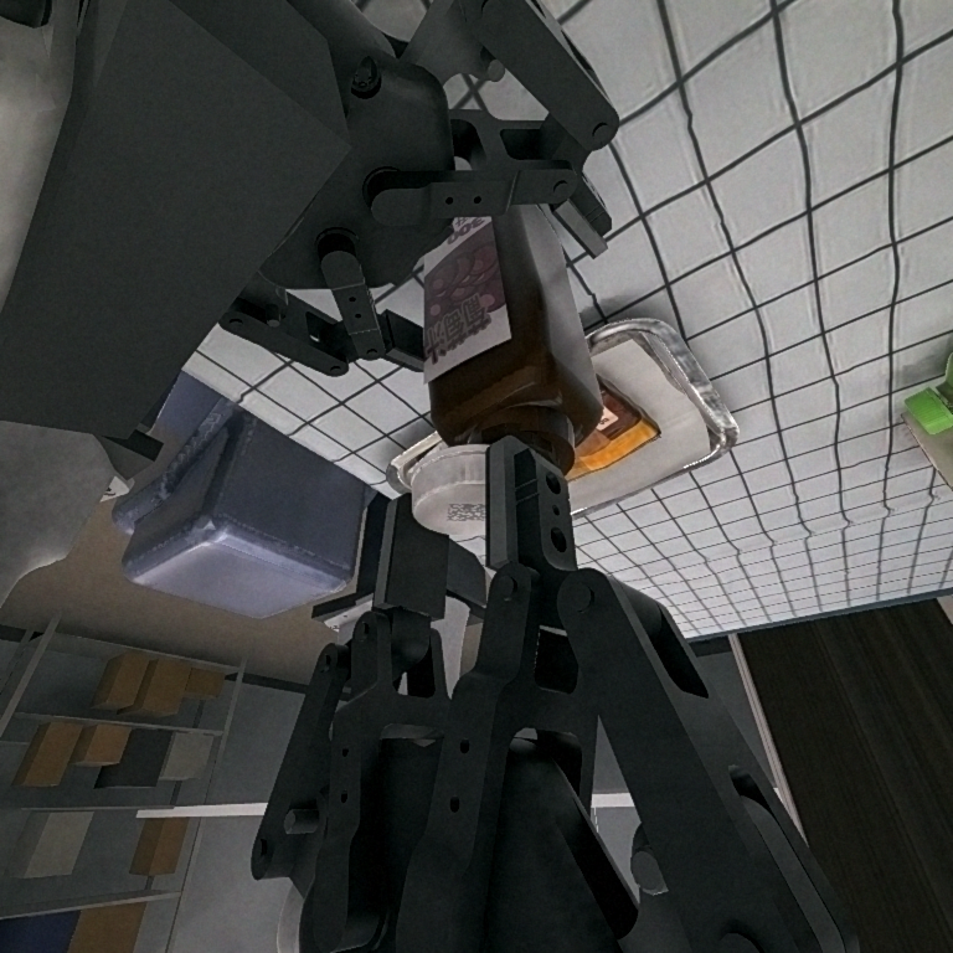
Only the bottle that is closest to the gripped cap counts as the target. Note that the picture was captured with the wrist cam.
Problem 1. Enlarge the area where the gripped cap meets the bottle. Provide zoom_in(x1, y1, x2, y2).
zoom_in(270, 290, 630, 650)
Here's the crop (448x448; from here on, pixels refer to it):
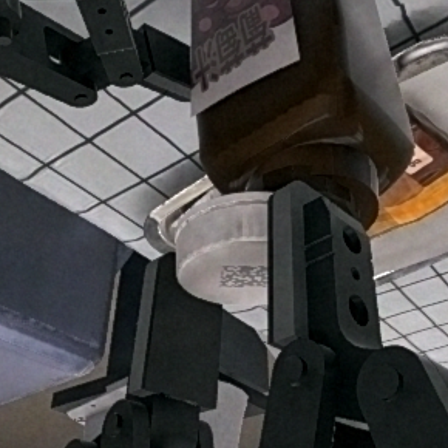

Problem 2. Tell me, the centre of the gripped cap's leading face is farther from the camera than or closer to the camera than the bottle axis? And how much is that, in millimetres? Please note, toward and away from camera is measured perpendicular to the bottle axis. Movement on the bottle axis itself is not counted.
Closer, 12.4 mm

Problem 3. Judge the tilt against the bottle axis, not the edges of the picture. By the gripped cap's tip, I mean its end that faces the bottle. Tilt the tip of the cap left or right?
Right

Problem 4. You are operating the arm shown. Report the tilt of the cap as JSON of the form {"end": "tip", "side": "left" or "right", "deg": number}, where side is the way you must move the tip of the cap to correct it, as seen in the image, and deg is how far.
{"end": "tip", "side": "right", "deg": 2}

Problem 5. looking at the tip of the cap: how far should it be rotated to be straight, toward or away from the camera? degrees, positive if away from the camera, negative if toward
+6°

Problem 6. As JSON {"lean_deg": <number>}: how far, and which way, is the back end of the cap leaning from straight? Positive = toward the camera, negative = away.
{"lean_deg": -6}

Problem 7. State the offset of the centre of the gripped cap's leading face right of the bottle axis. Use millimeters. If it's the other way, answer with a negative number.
-13.6

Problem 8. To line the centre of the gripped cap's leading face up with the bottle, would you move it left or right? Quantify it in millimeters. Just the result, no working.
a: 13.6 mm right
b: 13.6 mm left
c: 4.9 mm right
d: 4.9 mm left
a
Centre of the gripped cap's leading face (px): (251, 232)
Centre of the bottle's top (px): (301, 226)
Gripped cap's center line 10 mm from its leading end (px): (252, 267)
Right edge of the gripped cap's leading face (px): (326, 227)
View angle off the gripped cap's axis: 61 degrees
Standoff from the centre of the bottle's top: 10.1 mm
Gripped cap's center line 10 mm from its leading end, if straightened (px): (251, 265)
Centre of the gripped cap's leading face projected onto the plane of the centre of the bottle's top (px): (250, 202)
